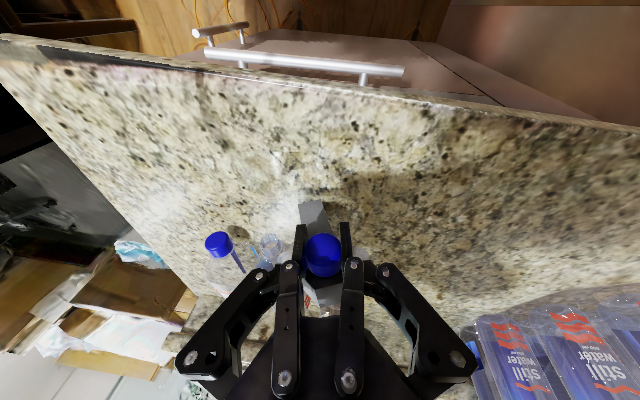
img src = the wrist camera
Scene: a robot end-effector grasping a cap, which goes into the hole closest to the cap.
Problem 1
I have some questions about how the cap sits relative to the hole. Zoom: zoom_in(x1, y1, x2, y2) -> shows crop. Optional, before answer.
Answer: zoom_in(270, 210, 370, 310)
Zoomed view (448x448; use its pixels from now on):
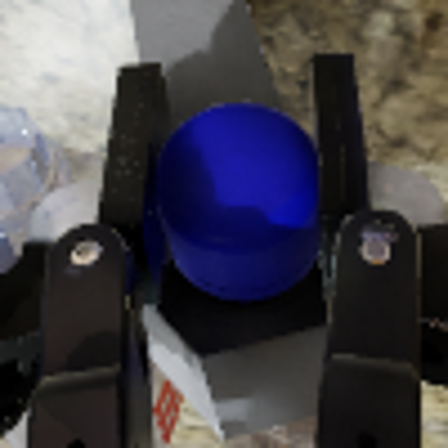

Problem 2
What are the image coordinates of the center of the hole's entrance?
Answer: (245, 223)

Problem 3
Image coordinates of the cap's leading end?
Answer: (246, 224)

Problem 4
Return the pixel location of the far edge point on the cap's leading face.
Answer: (234, 157)

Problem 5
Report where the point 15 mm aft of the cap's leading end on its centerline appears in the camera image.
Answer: (238, 181)

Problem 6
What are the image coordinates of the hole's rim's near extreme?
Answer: (259, 306)

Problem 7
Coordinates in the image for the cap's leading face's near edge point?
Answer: (260, 300)

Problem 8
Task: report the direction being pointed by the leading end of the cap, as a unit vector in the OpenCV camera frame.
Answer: [0.11, 0.71, 0.70]

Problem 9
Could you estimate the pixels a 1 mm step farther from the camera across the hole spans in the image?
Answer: 4.8

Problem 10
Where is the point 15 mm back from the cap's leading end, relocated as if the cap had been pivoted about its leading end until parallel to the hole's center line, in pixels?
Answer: (238, 178)

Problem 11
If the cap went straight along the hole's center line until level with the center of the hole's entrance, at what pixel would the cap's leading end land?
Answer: (247, 230)

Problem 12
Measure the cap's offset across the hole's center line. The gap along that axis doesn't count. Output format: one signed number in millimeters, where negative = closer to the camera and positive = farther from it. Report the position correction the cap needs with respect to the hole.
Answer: 1.5

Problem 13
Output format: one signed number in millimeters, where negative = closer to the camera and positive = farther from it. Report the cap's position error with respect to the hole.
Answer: -1.5
